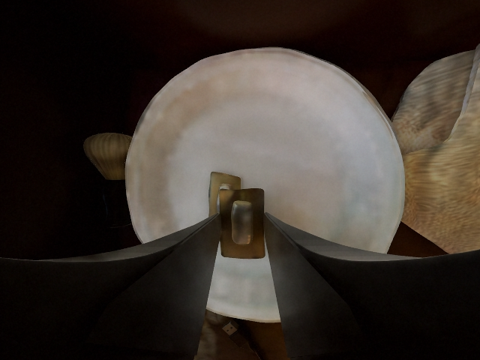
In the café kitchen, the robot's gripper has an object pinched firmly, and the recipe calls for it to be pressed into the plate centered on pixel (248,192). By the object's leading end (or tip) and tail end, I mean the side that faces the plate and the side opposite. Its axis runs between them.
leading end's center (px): (241, 224)
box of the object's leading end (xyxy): [216, 186, 265, 258]
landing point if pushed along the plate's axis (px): (244, 216)
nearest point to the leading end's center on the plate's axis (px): (245, 195)
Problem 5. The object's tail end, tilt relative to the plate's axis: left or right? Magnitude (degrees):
Can't tell exactly from this view: somewhere between 0° and 28° right. A closer look or another angle would help.
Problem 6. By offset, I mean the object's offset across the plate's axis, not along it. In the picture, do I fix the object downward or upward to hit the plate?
Fix it upward in the picture.
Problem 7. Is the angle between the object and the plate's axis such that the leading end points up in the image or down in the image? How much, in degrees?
Unclear from this view: somewhere between 22° up and 5° down. A closer look or another angle would help.
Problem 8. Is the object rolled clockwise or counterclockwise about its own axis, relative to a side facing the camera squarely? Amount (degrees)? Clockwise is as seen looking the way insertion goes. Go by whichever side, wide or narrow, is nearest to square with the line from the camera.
6° counterclockwise
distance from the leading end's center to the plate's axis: 23.5 mm
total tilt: 11°
